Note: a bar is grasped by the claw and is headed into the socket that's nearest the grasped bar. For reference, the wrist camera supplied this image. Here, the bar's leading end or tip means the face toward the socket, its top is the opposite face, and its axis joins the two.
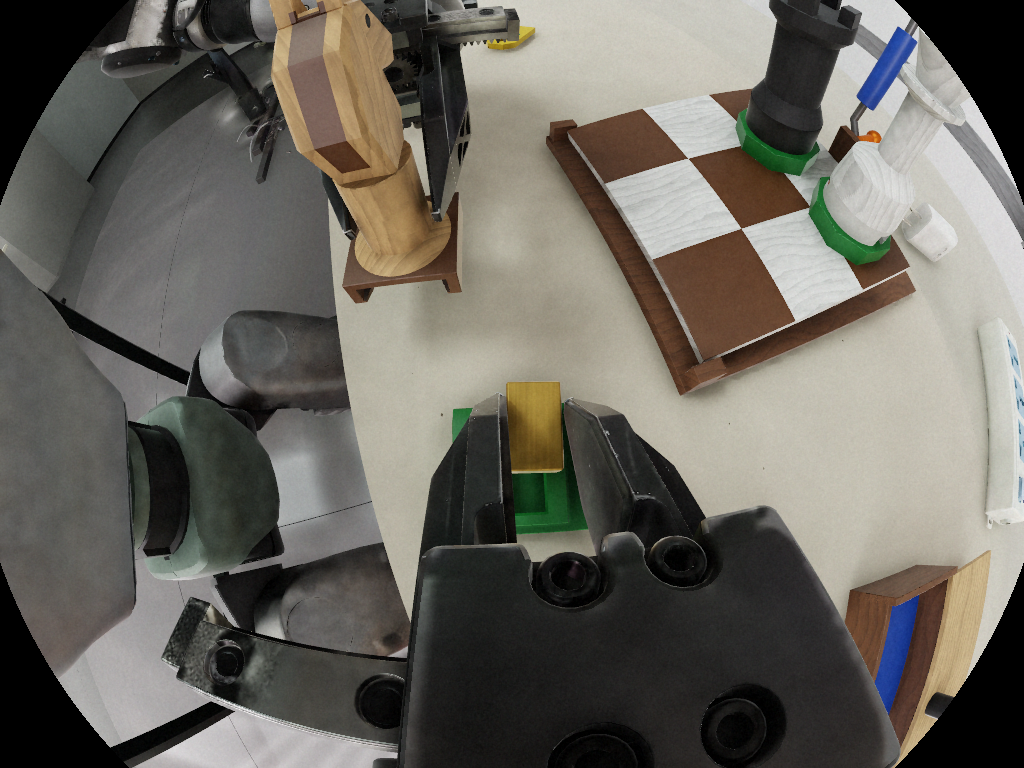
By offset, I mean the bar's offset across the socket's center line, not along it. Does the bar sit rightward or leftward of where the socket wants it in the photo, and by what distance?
Rightward, 4.3 mm
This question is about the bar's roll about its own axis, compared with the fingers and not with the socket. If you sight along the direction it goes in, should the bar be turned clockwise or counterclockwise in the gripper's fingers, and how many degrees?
Counterclockwise, 2.6 degrees
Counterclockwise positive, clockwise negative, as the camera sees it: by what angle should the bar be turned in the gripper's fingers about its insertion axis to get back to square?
2.6°
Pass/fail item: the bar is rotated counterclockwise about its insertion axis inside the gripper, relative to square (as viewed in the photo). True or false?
False
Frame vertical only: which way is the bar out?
Toward the top
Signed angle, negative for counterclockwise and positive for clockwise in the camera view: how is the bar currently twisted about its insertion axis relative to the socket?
2.0°
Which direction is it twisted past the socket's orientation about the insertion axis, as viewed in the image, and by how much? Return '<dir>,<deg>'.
clockwise,2.0
